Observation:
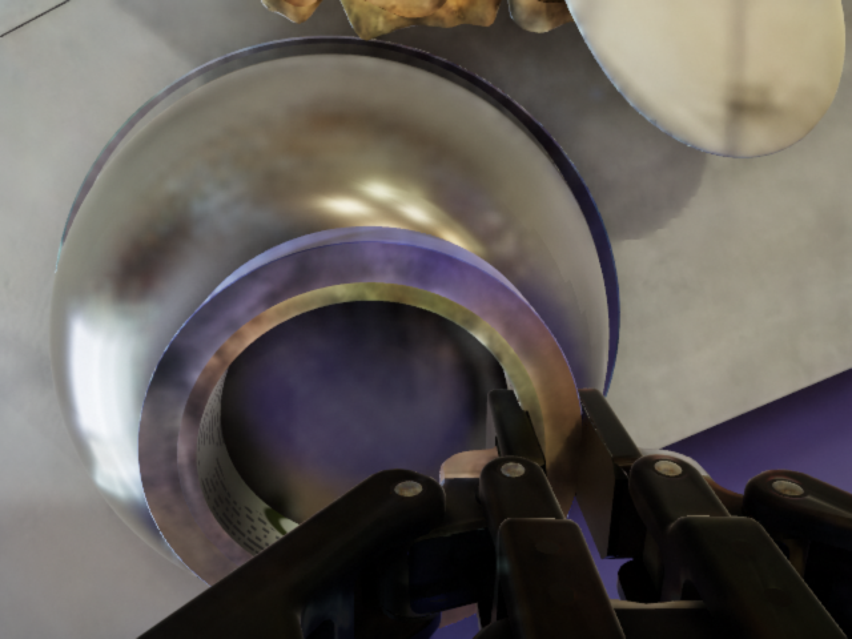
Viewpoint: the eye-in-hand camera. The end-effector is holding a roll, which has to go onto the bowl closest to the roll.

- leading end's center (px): [366, 416]
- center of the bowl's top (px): [314, 426]
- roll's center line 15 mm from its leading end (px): [362, 443]
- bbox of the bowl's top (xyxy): [135, 253, 488, 577]
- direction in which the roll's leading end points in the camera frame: [-0.02, -0.28, 0.96]
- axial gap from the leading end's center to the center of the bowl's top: 1.5 mm
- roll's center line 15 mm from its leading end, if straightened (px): [362, 443]
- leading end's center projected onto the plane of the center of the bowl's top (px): [366, 414]
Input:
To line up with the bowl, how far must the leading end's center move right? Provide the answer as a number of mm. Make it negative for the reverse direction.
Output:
-12.1
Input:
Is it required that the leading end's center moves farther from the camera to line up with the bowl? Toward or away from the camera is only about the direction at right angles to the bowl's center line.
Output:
yes
